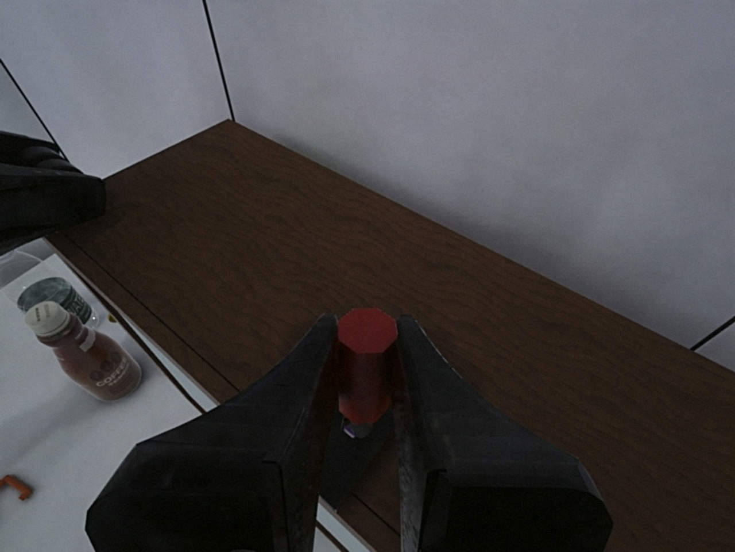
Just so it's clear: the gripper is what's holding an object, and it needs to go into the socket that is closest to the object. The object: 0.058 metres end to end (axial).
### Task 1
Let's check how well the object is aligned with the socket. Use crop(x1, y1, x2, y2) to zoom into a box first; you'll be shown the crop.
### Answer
crop(330, 370, 440, 480)
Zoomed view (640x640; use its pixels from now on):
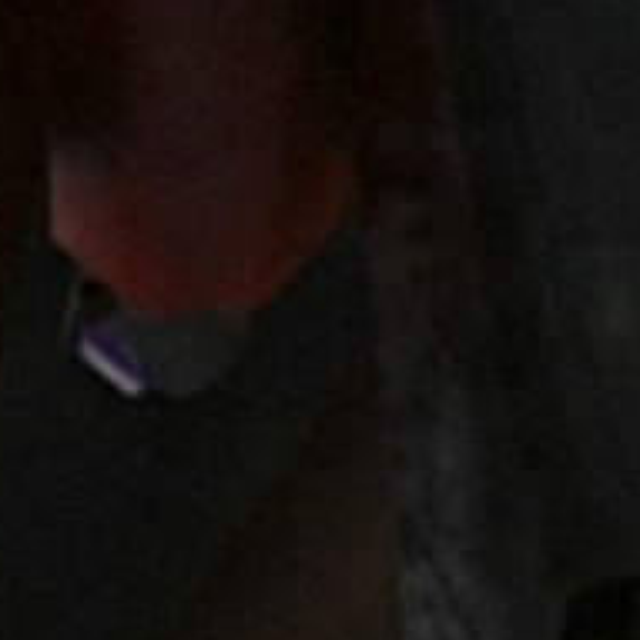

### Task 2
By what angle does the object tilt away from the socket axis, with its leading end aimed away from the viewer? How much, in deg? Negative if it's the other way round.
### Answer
-9

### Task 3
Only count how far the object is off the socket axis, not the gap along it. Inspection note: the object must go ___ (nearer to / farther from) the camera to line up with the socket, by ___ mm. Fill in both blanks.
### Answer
Farther from, 5 mm

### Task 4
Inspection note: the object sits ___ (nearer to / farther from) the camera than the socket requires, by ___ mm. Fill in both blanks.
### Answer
Nearer to, 5 mm

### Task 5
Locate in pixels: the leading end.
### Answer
[180, 365]

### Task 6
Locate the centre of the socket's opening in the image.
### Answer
[143, 308]

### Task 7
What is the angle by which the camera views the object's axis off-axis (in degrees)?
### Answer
26 degrees

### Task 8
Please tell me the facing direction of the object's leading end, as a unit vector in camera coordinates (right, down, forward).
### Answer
[-0.04, 0.75, 0.66]

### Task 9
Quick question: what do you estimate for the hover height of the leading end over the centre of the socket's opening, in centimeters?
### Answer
0.4 cm

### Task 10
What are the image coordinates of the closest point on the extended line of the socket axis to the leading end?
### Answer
[142, 289]

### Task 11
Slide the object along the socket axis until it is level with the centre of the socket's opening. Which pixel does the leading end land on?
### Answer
[179, 383]
